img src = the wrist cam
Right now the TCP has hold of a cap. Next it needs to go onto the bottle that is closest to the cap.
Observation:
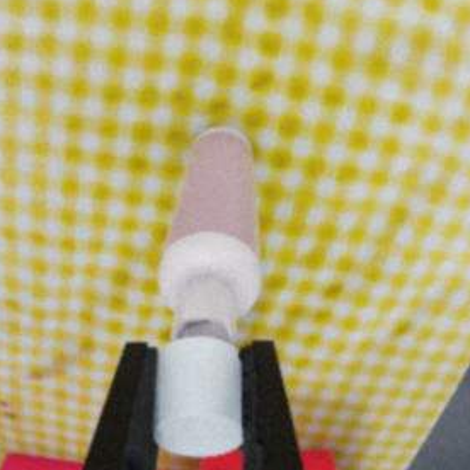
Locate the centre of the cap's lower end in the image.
[199, 361]
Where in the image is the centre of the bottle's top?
[203, 339]
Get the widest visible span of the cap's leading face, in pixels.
86
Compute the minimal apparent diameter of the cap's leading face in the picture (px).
49
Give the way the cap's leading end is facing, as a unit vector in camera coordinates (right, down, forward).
[0.01, -0.65, 0.76]
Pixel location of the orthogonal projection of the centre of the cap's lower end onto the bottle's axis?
[201, 362]
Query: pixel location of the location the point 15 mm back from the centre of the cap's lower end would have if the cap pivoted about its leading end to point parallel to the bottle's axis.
[195, 398]
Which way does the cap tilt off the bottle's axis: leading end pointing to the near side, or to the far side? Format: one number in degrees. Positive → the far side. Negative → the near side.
-10
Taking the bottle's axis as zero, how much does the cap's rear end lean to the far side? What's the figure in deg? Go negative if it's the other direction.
10
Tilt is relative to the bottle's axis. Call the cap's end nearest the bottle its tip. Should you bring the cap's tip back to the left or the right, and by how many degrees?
The right, 5°
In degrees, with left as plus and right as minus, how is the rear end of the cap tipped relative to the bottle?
-5°
